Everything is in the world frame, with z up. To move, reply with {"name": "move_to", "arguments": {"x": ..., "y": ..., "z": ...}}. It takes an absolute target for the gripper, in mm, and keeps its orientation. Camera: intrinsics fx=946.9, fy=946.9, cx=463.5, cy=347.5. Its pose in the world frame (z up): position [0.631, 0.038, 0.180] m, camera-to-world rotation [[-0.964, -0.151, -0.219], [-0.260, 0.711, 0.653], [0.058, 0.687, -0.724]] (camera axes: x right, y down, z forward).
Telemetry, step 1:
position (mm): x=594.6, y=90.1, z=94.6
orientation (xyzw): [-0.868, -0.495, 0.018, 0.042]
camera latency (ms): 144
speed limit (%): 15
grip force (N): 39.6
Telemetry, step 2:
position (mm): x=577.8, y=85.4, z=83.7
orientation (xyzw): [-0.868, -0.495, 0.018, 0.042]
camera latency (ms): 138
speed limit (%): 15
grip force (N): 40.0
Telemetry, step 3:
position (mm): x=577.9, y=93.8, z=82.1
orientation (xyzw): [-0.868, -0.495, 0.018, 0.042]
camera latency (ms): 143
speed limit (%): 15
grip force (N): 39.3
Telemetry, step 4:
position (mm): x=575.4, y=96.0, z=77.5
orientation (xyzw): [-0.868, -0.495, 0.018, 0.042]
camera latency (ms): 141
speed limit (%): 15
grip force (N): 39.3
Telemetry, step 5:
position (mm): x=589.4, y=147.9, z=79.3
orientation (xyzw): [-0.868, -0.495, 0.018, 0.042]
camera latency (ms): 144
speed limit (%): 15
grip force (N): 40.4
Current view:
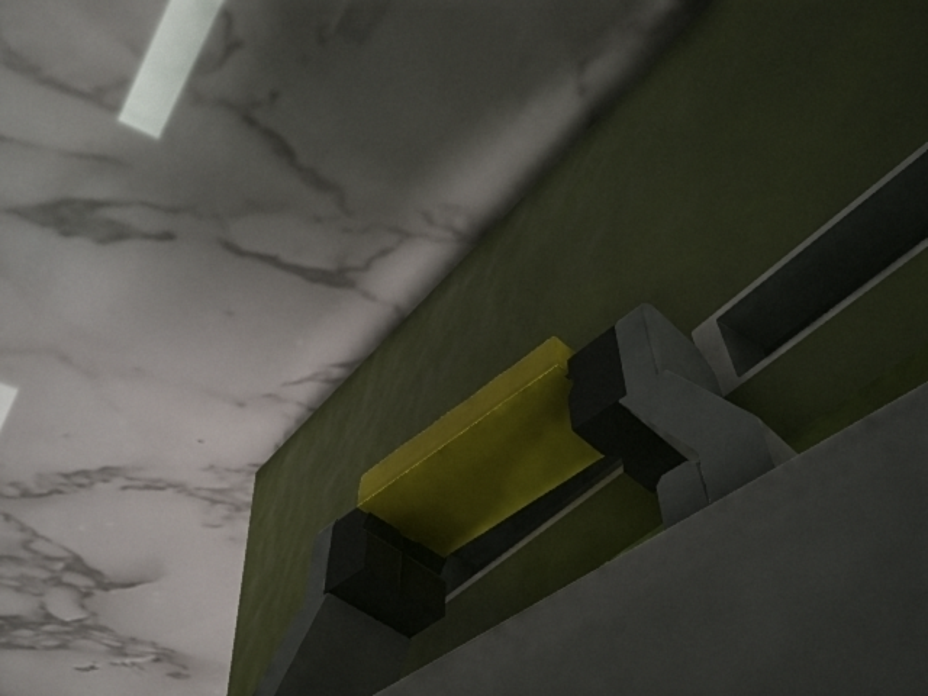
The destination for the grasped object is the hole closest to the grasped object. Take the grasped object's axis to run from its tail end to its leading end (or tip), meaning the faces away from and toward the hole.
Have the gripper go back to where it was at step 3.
{"name": "move_to", "arguments": {"x": 577.9, "y": 93.8, "z": 82.1}}

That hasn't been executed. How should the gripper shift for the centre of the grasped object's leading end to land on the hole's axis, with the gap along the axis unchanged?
{"name": "move_to", "arguments": {"x": 593.6, "y": 157.6, "z": 75.2}}
